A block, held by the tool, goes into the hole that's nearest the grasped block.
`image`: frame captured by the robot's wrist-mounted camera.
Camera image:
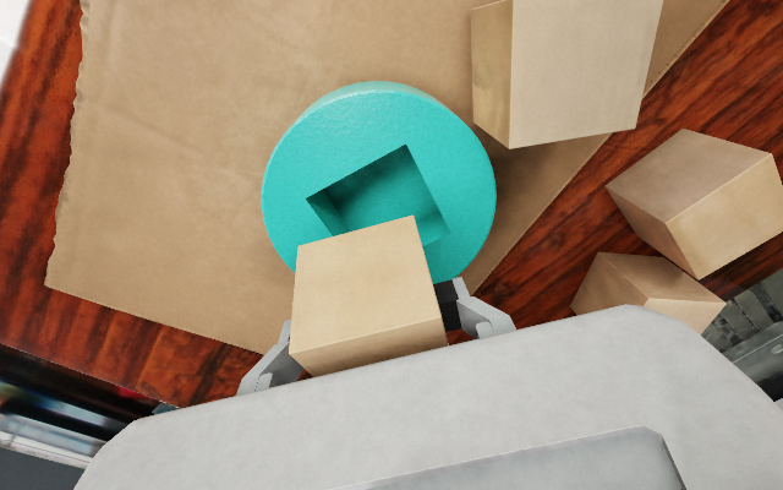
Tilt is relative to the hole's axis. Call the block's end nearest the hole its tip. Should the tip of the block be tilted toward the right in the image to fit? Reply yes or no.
yes
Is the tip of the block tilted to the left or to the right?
The tip is tilted to the left.
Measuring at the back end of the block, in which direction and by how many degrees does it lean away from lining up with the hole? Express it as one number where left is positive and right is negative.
-4°
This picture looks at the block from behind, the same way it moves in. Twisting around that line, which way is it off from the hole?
Clockwise.
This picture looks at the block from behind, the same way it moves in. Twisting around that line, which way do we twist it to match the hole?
Counterclockwise.
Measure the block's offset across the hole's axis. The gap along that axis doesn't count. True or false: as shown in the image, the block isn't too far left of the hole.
False
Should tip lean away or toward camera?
away
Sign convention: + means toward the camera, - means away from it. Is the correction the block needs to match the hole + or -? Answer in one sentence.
The correction is +.
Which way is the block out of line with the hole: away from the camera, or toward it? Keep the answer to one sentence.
It is out of line away from the camera.
